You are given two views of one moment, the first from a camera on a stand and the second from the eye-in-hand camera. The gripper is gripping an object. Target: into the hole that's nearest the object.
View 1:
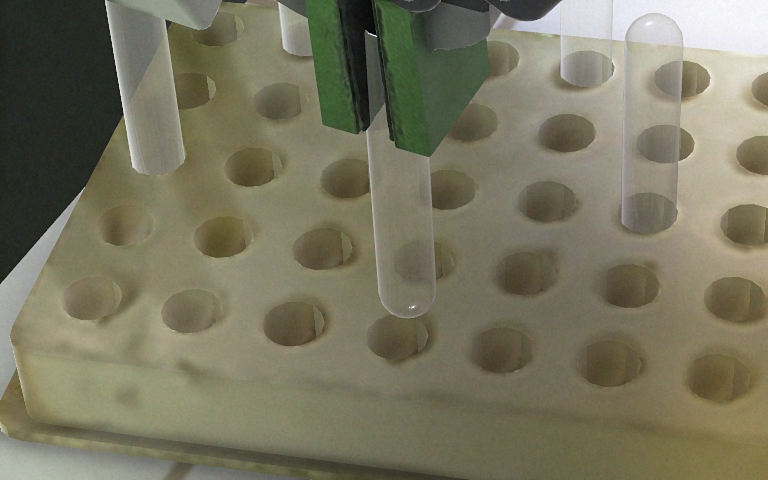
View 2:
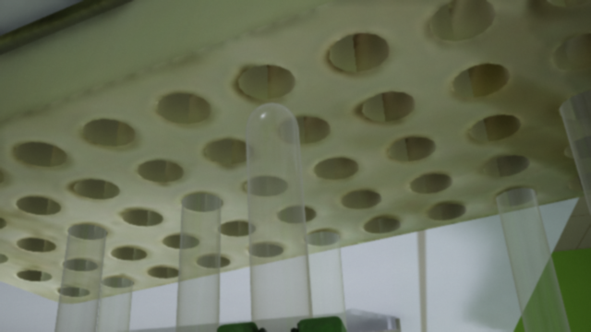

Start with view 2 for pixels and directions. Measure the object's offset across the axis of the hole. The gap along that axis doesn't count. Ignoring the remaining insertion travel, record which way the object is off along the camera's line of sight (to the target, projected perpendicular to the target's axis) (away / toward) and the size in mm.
Away, 4.9 mm
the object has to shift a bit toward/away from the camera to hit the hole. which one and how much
toward, 4.9 mm
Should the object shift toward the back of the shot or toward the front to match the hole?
Toward the front
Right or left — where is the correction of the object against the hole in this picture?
Left
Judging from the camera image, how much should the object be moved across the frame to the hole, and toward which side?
0.7 mm toward the left
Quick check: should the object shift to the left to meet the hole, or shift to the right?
It should shift to the left.
